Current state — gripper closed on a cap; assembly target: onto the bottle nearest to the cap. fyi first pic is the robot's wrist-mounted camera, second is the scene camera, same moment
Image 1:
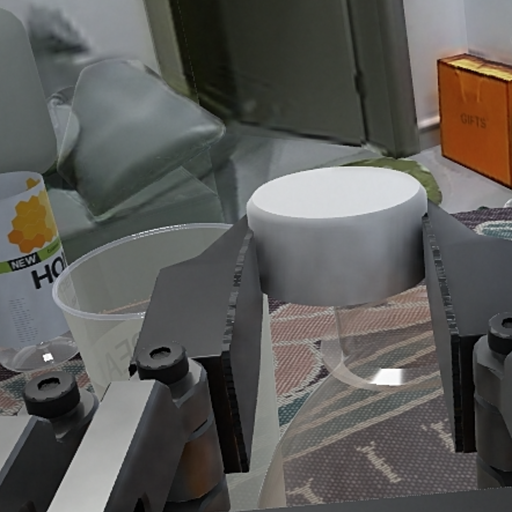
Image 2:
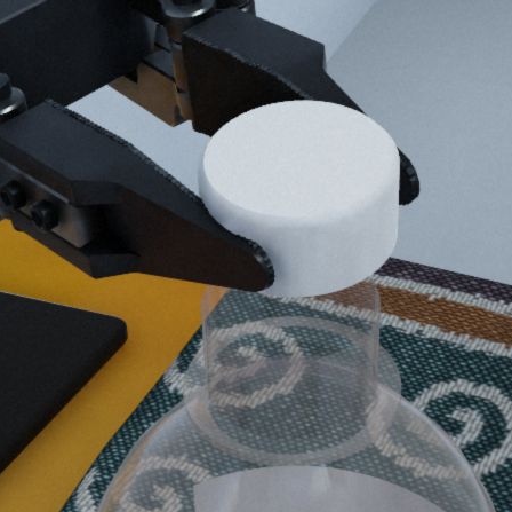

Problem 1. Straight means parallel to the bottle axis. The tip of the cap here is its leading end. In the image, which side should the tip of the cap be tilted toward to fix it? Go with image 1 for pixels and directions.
Right
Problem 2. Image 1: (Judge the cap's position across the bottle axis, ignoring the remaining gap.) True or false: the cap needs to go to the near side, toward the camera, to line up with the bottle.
False
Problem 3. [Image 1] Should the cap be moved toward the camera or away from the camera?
away from the camera
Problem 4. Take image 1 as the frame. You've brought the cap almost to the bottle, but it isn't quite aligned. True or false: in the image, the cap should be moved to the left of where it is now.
False
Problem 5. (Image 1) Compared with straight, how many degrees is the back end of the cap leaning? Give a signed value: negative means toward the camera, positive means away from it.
+3°
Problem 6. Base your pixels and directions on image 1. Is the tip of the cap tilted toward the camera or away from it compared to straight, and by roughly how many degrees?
Toward the camera, 3°
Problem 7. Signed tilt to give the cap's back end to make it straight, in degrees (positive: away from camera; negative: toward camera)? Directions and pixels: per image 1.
-3°
